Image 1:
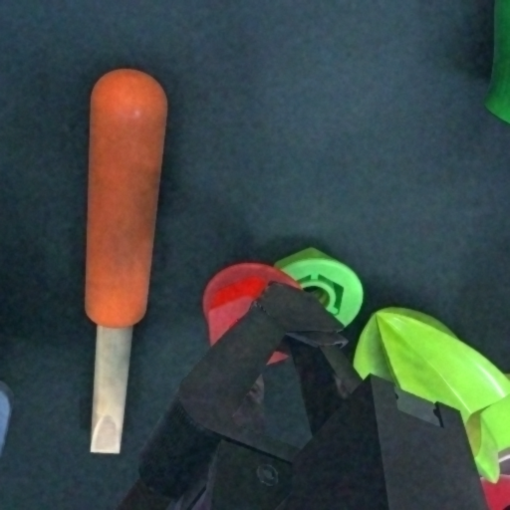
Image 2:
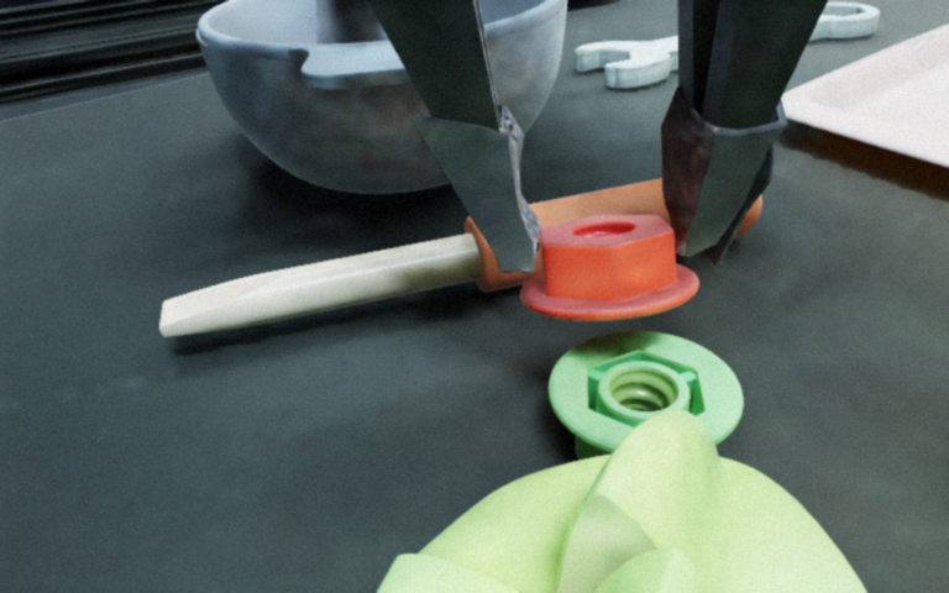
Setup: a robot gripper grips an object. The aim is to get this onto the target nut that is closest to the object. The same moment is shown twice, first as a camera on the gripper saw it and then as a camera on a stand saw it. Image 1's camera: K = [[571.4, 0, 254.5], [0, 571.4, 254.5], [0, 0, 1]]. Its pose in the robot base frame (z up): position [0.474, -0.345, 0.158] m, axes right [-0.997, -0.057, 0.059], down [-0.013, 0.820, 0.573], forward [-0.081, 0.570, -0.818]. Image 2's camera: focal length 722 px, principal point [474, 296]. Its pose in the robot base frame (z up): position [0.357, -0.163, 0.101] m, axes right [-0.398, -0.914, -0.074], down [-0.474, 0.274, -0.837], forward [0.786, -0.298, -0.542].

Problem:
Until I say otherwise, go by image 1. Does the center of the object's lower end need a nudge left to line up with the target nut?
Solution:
No
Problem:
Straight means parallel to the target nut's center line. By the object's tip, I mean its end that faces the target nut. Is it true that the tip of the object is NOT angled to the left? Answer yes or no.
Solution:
yes
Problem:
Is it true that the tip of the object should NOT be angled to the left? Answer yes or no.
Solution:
no
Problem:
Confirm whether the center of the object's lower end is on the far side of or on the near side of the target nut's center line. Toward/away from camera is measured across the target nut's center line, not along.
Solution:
Near side
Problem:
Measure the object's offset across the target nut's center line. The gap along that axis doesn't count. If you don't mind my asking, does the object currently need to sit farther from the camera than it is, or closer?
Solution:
farther
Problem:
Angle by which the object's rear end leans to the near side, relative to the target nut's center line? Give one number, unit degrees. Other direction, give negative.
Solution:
7
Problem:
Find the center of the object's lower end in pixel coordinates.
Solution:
[257, 309]
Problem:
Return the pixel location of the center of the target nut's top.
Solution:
[311, 303]
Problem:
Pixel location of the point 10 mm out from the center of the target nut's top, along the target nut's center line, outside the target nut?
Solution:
[316, 323]
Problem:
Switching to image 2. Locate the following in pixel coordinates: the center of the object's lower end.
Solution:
[607, 292]
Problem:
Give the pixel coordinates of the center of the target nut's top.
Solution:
[643, 383]
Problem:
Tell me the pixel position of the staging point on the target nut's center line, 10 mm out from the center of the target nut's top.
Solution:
[646, 339]
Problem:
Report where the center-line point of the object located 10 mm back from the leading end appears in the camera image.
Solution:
[604, 244]
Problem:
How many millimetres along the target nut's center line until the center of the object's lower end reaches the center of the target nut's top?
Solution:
7.9 mm
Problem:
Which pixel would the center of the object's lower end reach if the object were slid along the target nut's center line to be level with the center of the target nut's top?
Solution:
[606, 325]
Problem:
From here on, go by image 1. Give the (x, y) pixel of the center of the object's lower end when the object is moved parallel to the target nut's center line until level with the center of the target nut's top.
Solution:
[255, 293]
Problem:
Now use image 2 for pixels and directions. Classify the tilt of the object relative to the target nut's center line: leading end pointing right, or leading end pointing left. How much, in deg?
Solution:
6 deg right
